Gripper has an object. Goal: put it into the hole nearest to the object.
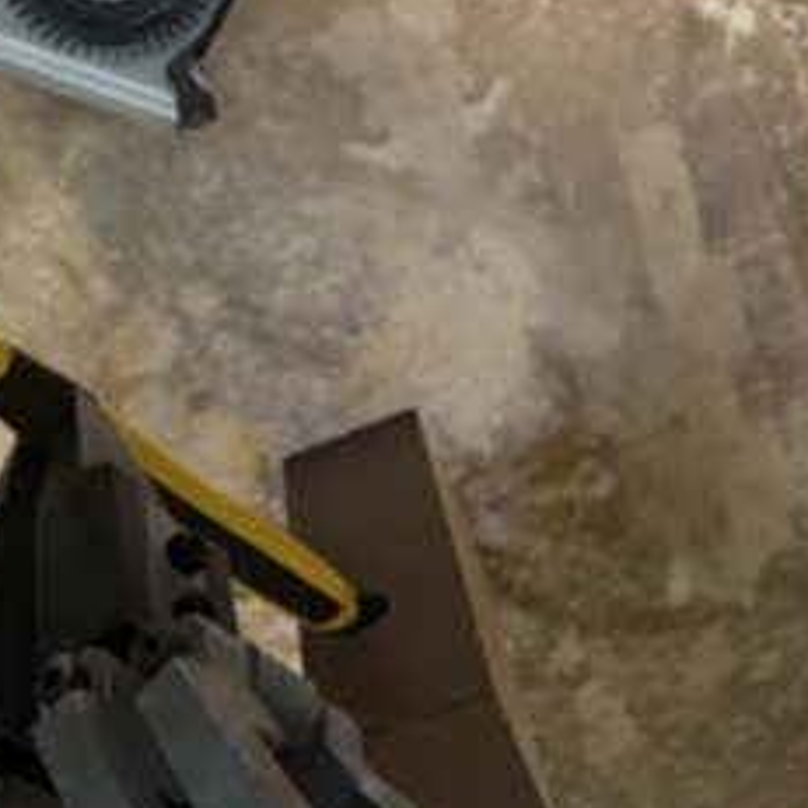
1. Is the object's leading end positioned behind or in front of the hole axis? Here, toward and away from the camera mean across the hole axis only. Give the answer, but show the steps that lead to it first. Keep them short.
Leading end at [347, 618], hole at [354, 614]
Gap along the axis ≈ 3.4 mm
Pushed straight in, it lands at [354, 632]
Its miss has a component of 16.5 px toward the viewer
Scale that way ≈ 3.39 px/mm
Offset = 16.5 / 3.39 = 4.9 mm
Answer: In front
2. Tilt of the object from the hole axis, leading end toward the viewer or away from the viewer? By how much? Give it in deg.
Away, 13°
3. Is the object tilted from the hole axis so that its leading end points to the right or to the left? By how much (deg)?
Right, 21°
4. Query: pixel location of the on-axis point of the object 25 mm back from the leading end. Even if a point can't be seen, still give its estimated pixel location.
[250, 552]
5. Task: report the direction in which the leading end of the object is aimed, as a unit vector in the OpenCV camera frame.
[0.67, 0.60, 0.44]
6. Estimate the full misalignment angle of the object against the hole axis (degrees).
24°
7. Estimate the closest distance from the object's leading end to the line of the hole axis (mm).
5.0 mm
